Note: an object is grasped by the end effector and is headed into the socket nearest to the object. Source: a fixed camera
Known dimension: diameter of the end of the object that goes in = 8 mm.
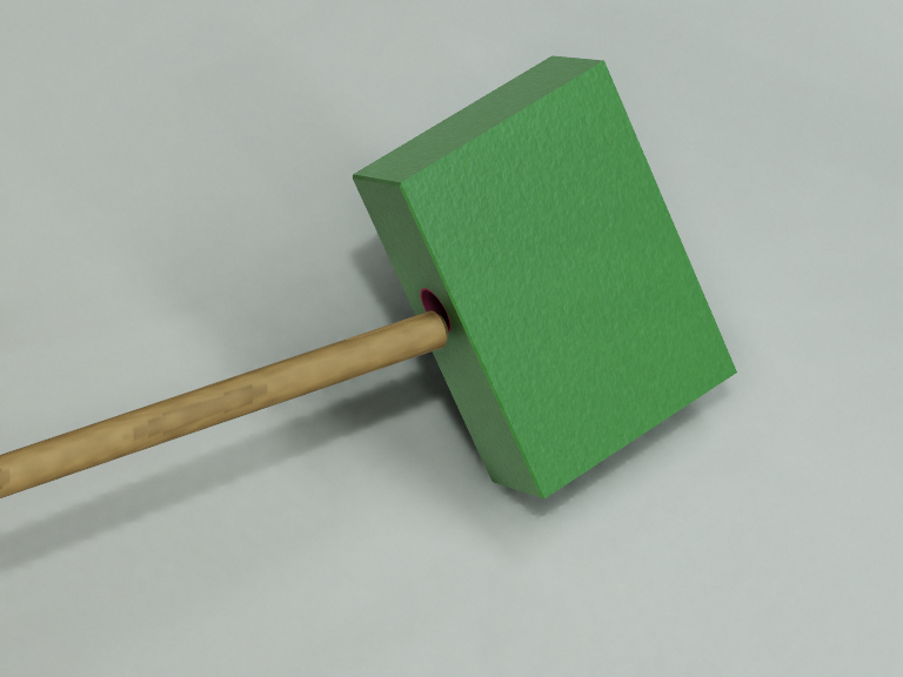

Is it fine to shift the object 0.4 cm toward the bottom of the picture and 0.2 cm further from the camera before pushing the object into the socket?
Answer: Not yet. That move goes the wrong way. Tilt the object's rear end 12° toward the bottom of the picture and 5° further from the camera, pivoting on its leading end. Shift the object 0.4 cm toward the top of the picture and 0.2 cm further from the camera. Then slide it straight in.
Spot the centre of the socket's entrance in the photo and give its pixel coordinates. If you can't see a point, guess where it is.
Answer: (435, 310)
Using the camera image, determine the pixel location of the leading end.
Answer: (441, 327)
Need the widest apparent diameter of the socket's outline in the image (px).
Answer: 47
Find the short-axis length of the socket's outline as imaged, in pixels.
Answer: 16
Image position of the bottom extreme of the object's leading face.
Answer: (448, 345)
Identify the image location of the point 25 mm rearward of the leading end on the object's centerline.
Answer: (334, 363)
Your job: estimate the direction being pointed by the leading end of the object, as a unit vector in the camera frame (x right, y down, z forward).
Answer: [0.86, -0.29, 0.43]
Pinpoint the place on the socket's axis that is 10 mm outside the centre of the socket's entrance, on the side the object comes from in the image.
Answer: (396, 334)
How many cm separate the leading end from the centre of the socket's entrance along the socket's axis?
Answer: 0.2 cm
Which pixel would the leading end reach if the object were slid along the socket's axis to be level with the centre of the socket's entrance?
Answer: (447, 323)
